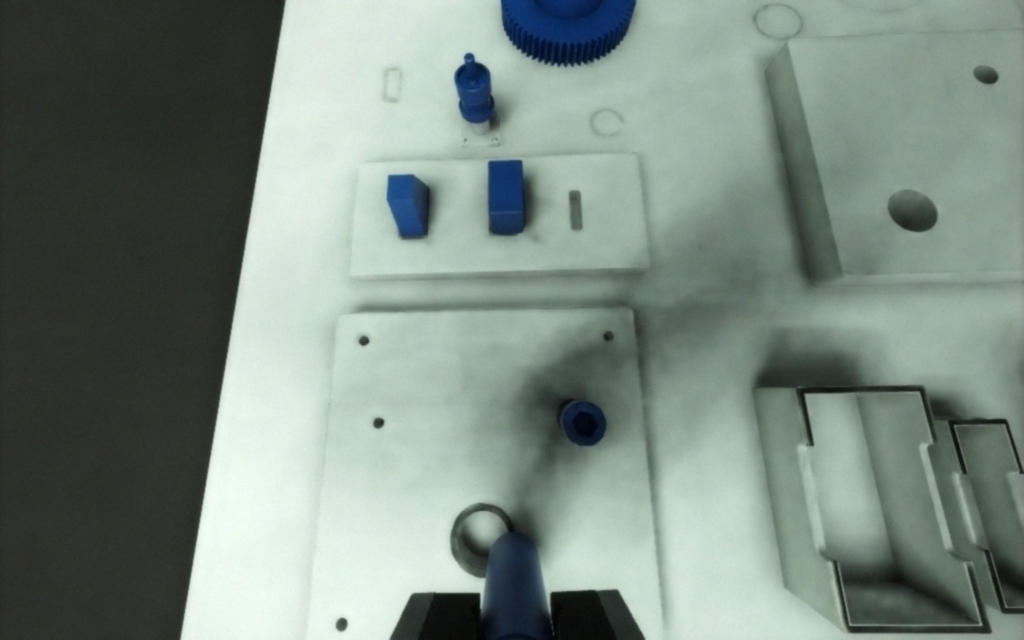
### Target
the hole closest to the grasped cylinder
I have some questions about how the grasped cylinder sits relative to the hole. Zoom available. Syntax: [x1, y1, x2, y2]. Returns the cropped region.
[410, 420, 630, 640]
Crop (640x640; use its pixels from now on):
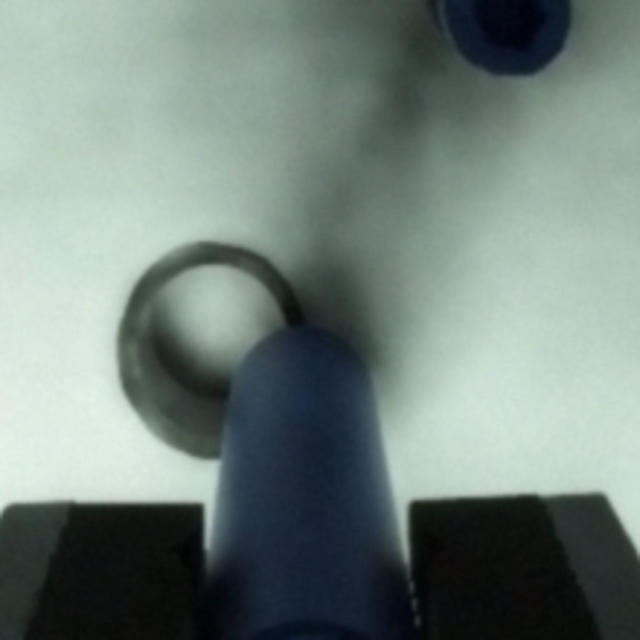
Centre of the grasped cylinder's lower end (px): [302, 405]
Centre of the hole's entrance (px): [213, 348]
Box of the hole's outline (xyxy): [137, 264, 289, 435]
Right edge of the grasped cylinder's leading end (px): [375, 418]
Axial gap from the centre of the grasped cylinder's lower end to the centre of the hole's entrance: 1 mm
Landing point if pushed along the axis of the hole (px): [302, 400]

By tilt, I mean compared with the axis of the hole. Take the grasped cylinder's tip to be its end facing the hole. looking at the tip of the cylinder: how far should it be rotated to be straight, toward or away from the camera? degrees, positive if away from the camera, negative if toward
-2.4°

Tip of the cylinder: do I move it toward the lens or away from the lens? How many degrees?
Toward the lens, 2.4°

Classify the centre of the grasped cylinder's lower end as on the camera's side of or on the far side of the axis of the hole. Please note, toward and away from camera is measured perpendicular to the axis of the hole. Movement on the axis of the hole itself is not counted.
Far side

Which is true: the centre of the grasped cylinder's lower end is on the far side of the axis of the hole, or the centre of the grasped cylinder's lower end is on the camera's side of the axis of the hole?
Far side
